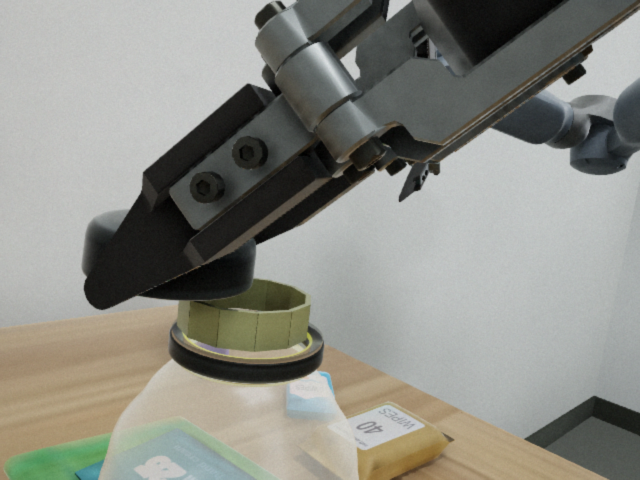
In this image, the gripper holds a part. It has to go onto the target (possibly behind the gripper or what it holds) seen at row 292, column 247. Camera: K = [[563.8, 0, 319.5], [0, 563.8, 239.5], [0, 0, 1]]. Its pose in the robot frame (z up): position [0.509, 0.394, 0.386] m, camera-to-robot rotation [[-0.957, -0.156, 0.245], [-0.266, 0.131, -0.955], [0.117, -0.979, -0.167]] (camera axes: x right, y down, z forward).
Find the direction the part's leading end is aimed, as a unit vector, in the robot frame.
[0.05, -0.01, -1.00]

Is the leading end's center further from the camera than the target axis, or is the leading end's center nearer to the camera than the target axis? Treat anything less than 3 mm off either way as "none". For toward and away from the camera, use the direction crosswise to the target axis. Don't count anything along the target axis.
Nearer

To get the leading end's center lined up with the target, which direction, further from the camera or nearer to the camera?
Further

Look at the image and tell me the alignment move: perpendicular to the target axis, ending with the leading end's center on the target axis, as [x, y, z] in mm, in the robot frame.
[-15.0, -15.0, 0.0]

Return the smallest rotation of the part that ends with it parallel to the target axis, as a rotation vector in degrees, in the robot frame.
[0, 3, 0]

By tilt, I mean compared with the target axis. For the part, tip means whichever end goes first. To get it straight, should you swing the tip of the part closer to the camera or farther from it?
closer

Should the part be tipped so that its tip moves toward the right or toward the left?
Its tip should move toward the right.

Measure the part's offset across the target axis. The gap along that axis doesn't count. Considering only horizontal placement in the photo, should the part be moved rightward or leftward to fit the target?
It should be moved rightward.

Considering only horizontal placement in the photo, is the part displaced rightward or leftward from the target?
It's displaced leftward.

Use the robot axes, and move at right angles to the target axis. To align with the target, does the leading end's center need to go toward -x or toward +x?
-x

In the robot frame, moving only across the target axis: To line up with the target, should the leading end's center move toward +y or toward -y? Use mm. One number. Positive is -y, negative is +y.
15

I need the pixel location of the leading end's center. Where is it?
(170, 274)

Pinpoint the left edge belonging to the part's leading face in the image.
(83, 264)

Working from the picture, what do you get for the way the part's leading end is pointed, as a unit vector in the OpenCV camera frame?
[-0.16, 0.97, 0.18]

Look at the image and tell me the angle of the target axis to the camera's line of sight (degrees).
74

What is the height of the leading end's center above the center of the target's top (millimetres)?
5

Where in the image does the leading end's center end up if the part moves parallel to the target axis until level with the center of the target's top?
(168, 295)

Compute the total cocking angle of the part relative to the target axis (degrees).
3
